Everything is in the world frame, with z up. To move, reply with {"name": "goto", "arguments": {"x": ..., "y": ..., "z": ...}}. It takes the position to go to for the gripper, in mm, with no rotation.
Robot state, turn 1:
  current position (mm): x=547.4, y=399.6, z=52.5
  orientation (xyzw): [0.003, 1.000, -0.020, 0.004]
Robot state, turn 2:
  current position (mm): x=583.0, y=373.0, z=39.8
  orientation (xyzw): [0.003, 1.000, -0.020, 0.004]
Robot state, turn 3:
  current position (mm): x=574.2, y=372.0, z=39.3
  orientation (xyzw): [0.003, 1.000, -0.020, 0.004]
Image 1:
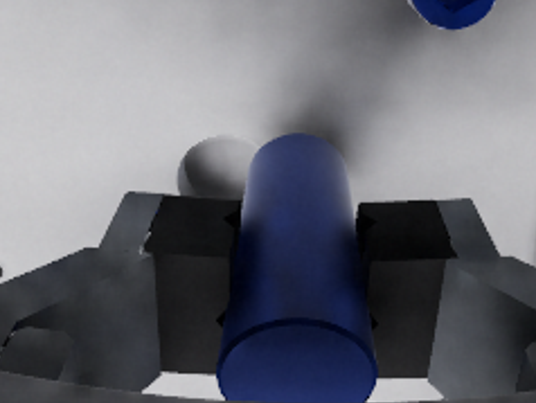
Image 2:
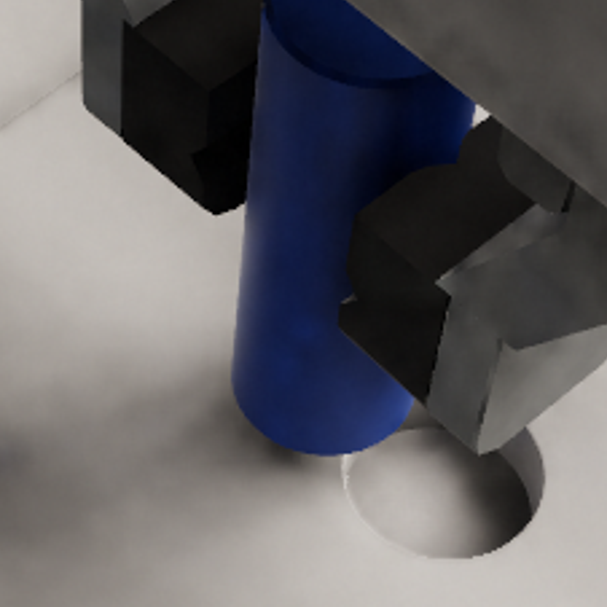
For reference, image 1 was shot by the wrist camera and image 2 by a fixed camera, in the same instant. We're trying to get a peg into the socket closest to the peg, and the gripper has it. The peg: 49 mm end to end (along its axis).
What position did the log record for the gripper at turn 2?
x=583.0, y=373.0, z=39.8
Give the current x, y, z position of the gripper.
x=574.2, y=372.0, z=39.3
